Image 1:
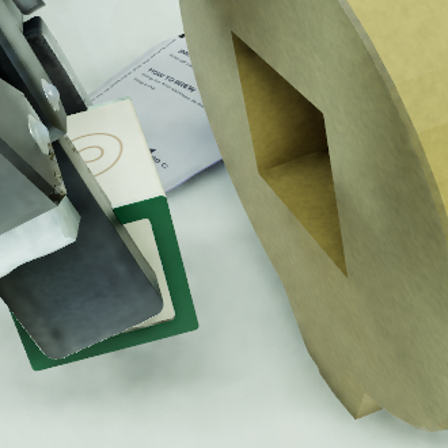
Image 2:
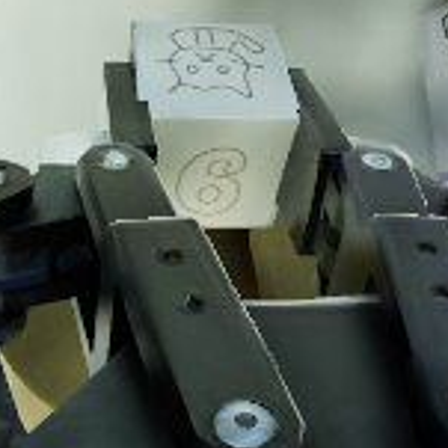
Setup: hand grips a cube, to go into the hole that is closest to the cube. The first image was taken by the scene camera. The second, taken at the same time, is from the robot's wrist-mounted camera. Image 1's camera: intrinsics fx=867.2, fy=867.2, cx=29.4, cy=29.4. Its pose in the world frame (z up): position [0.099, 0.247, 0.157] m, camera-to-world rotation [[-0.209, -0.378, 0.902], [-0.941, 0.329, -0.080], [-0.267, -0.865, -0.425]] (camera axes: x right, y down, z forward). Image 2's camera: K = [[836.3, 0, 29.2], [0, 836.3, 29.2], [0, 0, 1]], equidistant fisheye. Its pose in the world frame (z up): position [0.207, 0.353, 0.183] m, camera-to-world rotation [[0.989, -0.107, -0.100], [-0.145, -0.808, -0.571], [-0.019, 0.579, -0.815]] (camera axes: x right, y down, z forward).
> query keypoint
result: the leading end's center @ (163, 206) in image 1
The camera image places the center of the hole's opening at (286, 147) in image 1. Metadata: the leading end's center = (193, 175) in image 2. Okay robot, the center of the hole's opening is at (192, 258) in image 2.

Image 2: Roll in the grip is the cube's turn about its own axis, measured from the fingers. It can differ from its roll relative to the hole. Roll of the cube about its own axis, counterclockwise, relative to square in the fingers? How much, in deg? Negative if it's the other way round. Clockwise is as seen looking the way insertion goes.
-1
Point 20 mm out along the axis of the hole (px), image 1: (181, 186)

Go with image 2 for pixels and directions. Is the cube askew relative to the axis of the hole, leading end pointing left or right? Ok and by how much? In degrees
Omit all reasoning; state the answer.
8° left
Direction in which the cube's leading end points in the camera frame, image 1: [0.96, -0.27, -0.05]
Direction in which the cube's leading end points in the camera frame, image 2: [0.00, 0.82, 0.58]
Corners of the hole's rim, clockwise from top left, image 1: (230, 29), (323, 113), (347, 279), (258, 173)

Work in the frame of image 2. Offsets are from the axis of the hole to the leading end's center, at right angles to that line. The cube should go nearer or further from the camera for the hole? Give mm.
Nearer, 4 mm.

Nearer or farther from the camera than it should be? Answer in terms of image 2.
farther
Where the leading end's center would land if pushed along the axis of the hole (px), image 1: (286, 161)

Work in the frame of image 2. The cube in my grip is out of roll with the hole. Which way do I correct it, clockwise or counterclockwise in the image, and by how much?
Counterclockwise, by 2°.

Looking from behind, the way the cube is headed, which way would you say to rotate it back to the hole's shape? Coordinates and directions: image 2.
Counterclockwise.
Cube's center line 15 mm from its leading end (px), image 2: (202, 123)
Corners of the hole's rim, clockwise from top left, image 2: (115, 212), (252, 197), (277, 308), (123, 325)
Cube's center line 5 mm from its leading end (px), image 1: (136, 214)
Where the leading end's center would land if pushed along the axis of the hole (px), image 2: (194, 246)
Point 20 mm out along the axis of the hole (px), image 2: (191, 200)
